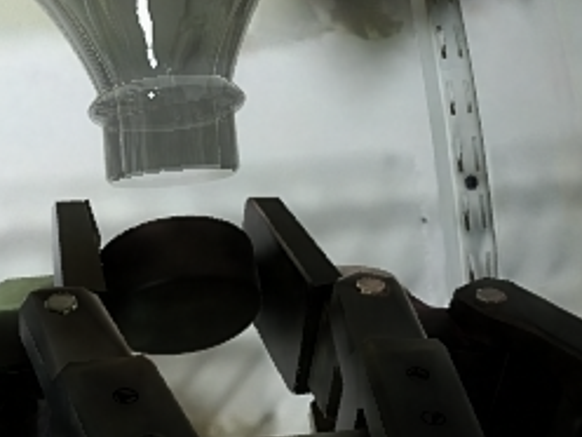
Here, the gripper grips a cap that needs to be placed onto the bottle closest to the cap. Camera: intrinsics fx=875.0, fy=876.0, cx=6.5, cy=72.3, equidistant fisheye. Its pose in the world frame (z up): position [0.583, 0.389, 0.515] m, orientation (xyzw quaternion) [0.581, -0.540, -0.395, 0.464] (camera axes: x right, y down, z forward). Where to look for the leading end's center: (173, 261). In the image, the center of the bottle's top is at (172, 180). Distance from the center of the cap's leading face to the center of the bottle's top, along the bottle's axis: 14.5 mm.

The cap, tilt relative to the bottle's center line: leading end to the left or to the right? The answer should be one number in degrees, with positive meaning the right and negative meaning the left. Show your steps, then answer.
Leading end at (173, 261)
10 mm back along its center line: (180, 307)
If it were straight, that would be at (176, 314)
The difference has a component of 3.7 px to the right
At about 5.44 px/mm, that's 3.7 / 5.44 = 0.7 mm
Its rear end leans asin(0.7 / 10) = 4° that way, so its leading end points to the left
Answer: -4
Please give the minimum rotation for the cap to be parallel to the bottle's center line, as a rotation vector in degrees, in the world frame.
[5, -30, 0]
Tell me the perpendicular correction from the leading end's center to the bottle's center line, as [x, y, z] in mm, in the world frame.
[6.8, 1.2, 0.0]
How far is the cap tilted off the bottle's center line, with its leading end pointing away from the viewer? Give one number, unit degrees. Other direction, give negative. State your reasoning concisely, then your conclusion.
If it were straight, the cap would be seen about 88° from end-on
It's seen about 58° from end-on
Its rear end leans 88 - 58 = 30° toward the viewer, so its leading end points away from the viewer
Answer: 30
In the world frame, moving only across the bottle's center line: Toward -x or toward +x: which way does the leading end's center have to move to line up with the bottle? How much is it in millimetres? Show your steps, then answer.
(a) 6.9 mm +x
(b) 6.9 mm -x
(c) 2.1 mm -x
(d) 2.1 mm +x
Move to the right ≈ 0.8 mm, along [0.29, -0.96, 0.00]
Move away from the viewer ≈ -6.9 mm, along [-0.96, -0.29, 0.00]
x: 0.8 × 0.29 + -6.9 × -0.96 = 6.9 mm
Answer: a
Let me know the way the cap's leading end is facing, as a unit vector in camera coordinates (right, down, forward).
[-0.01, -0.70, 0.71]
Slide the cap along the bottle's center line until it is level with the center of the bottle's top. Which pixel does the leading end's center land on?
(168, 185)
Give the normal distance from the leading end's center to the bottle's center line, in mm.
6.9
